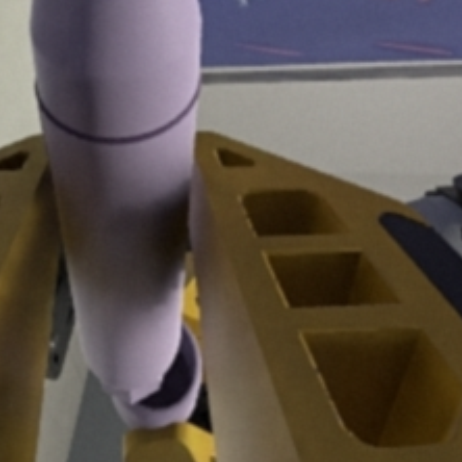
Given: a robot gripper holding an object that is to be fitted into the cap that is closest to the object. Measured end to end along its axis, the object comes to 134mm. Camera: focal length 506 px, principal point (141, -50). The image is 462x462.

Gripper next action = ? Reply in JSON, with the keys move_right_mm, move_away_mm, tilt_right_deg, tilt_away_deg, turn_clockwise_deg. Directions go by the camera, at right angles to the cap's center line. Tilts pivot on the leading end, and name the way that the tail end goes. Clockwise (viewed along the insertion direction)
{"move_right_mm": 5.8, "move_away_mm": 1.7, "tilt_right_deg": 3, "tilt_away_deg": 1, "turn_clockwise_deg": 0}
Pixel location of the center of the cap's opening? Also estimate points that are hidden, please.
(156, 358)
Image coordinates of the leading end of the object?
(131, 356)
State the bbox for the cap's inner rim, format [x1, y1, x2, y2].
[117, 314, 195, 409]
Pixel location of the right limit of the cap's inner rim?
(196, 365)
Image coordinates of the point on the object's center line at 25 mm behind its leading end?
(128, 304)
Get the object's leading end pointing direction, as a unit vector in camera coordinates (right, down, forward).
[0.01, 0.85, 0.53]
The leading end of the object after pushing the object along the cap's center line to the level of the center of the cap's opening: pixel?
(130, 362)
